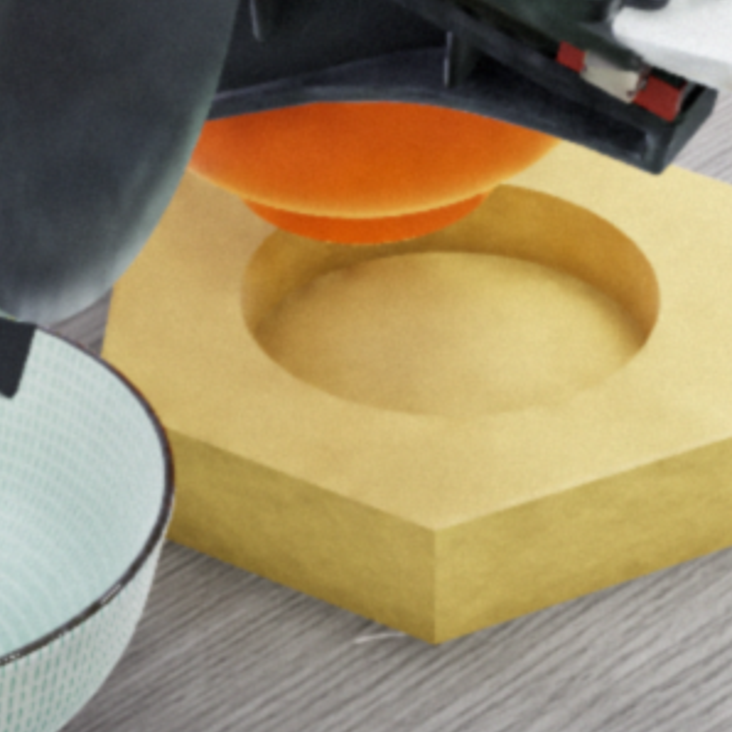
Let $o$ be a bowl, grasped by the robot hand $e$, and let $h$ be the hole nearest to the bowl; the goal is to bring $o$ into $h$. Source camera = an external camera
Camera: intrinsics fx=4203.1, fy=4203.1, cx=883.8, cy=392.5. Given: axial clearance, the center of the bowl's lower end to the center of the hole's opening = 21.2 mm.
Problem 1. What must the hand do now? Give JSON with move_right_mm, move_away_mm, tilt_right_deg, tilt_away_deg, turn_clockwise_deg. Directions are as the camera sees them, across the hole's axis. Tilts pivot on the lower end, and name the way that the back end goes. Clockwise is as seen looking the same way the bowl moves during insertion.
{"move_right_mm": 16.4, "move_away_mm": -10.6, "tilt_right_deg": 2, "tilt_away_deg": 2, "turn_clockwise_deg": 0}
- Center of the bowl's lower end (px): (365, 170)
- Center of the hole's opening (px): (450, 293)
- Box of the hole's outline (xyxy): [239, 179, 660, 416]
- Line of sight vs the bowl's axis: 56 deg
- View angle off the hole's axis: 56 deg
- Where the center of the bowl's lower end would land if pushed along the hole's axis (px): (365, 261)
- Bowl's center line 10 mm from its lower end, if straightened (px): (365, 125)
